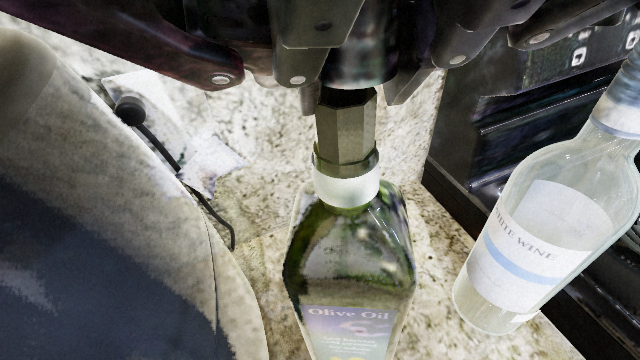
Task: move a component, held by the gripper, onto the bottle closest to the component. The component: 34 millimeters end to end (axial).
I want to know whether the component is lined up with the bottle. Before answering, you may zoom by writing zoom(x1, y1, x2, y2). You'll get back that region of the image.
zoom(300, 0, 450, 150)
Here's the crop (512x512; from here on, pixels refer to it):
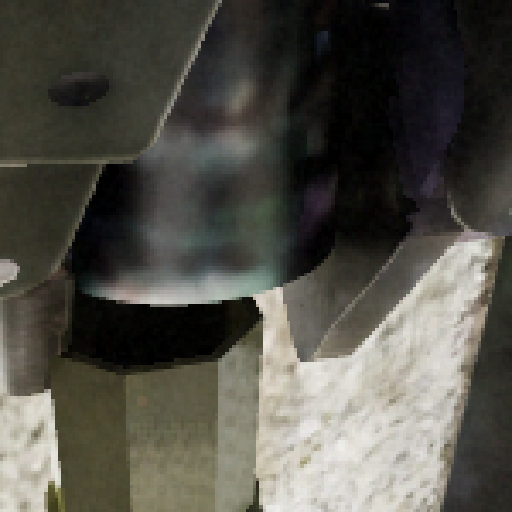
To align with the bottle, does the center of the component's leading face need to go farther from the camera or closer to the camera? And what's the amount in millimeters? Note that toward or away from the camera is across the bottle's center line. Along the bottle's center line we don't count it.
closer, 1.8 mm
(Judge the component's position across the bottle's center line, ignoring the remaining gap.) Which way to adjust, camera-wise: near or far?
Near.
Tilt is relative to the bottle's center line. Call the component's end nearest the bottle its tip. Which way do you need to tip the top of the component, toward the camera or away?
toward
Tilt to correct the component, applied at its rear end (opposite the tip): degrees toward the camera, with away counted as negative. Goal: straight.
3.0°
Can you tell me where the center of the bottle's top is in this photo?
(145, 311)
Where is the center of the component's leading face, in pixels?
(184, 239)
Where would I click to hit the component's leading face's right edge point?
(333, 230)
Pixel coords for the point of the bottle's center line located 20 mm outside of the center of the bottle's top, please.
(139, 121)
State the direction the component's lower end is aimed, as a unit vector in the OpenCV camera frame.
[0.09, 0.74, 0.67]
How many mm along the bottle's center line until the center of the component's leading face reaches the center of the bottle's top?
7.2 mm
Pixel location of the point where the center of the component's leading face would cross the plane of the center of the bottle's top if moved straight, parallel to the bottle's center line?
(184, 301)
